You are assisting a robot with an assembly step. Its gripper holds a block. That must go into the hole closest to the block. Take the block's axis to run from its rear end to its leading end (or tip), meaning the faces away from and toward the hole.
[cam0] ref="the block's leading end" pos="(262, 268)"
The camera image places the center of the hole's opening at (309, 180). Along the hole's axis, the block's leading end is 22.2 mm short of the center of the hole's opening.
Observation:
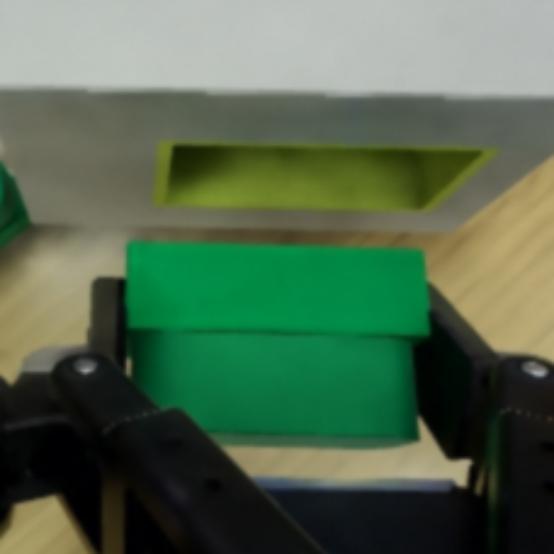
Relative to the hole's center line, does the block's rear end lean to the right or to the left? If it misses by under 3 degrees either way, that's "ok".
ok
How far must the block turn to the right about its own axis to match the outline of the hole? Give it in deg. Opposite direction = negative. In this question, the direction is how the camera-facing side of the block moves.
-0.5
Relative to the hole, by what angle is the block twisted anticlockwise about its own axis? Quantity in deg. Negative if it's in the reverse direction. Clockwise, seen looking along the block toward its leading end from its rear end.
-0.5
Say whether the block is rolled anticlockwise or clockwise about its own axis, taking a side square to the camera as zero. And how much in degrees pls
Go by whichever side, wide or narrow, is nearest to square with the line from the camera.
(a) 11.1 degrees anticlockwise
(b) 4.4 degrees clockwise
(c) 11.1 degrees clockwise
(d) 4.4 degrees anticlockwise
c
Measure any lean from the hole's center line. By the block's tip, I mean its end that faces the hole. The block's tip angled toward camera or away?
away
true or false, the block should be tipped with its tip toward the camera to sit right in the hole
true
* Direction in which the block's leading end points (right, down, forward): [0.03, -0.95, 0.31]
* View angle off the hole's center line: 67.1 degrees
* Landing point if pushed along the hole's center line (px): (260, 179)
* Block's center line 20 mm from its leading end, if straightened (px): (264, 354)
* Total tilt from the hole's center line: 2.4 degrees
